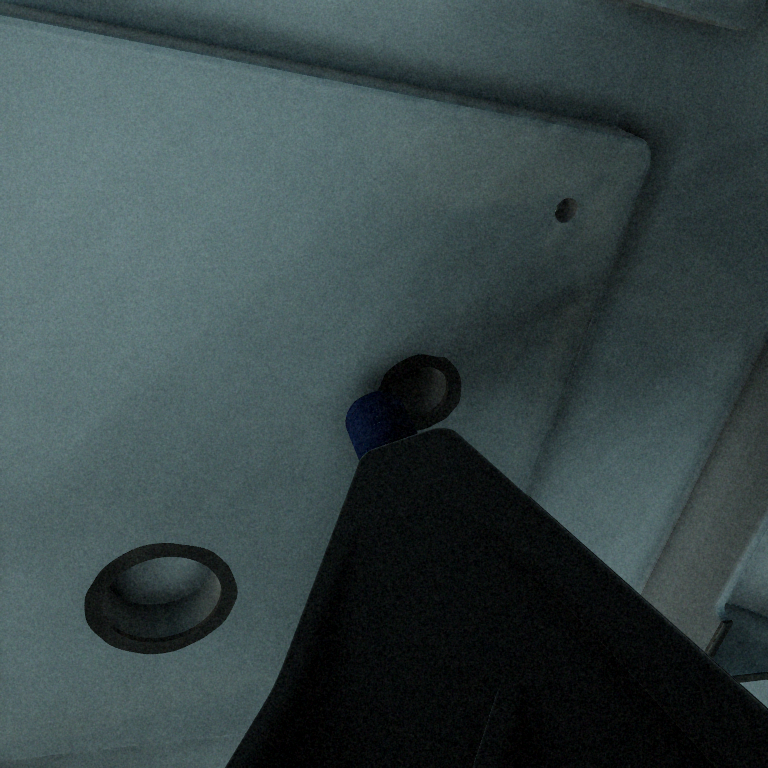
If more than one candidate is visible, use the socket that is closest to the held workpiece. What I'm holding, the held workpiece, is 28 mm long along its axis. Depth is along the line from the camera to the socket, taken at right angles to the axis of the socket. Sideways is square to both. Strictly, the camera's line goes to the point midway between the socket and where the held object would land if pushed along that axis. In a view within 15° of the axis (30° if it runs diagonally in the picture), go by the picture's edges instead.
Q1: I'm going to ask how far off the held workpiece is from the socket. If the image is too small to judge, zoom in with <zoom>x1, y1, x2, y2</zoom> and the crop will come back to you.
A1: <zoom>240, 290, 530, 580</zoom>
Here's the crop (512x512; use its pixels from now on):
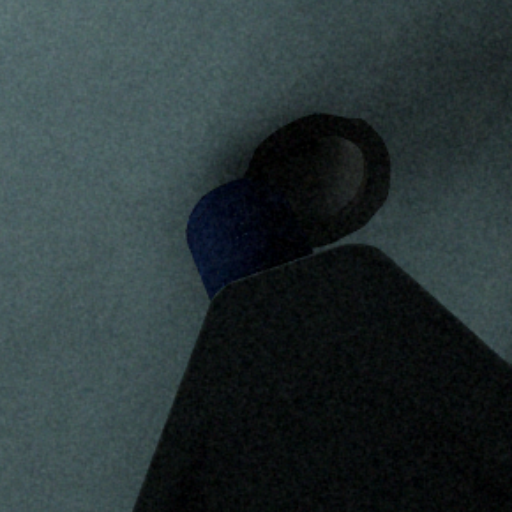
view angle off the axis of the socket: 38 deg
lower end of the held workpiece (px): (236, 220)
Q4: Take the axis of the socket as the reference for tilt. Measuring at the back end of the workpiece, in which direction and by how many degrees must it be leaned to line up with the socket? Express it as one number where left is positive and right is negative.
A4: -3°
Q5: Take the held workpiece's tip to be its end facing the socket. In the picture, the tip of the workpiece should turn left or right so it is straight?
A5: left
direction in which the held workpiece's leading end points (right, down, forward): [-0.25, -0.52, 0.82]
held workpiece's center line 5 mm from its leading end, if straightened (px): (256, 257)
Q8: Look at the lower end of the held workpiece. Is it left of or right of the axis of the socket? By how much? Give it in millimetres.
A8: 6.8 mm left
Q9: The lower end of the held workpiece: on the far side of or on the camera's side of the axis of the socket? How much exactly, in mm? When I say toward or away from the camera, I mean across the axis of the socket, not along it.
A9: 4.8 mm to the camera's side
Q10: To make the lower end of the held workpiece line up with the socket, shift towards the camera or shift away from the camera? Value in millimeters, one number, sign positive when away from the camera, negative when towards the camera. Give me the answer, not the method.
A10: 4.8
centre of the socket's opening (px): (316, 183)
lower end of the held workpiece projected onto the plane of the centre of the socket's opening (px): (218, 186)
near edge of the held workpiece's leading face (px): (212, 182)
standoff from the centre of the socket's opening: 5.1 mm
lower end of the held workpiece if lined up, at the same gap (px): (338, 217)
